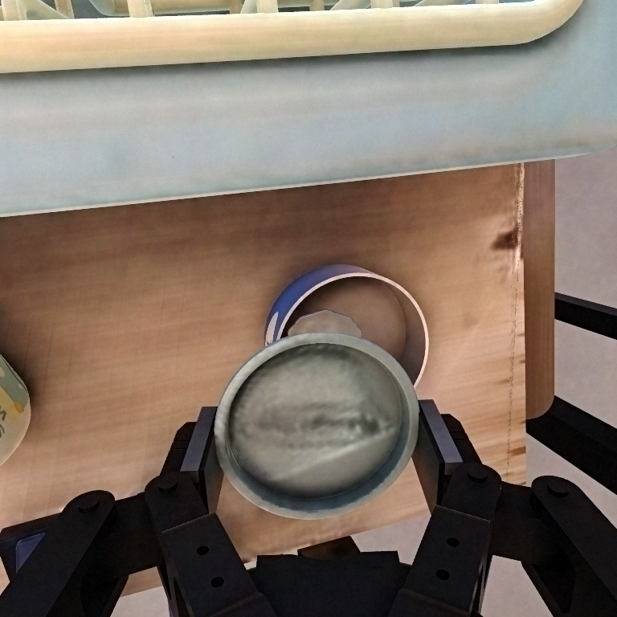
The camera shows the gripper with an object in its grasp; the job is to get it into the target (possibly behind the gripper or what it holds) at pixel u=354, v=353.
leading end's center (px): (315, 418)
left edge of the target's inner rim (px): (276, 359)
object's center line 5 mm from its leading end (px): (318, 426)
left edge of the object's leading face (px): (229, 422)
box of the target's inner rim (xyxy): [278, 277, 425, 424]
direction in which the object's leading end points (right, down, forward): [-0.12, -0.28, 0.95]
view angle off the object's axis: 29.4 degrees
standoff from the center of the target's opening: 25 mm
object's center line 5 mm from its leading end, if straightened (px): (319, 425)
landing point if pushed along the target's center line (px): (298, 390)
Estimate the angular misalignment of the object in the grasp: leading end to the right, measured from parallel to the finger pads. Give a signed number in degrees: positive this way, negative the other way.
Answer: -6.4
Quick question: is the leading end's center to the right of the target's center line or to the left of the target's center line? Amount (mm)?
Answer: left, 22 mm
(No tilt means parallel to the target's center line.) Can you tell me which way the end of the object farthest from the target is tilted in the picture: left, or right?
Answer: Left
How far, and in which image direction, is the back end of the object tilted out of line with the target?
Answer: 7.0° to the left
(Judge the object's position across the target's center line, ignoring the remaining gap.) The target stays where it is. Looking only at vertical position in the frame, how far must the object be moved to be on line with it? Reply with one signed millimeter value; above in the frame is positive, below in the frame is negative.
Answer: +13 mm
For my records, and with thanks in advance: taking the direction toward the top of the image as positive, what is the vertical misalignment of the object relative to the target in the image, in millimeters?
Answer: -13 mm
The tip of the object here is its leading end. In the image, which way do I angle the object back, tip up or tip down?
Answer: Tip down
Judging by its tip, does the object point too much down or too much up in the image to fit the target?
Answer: up
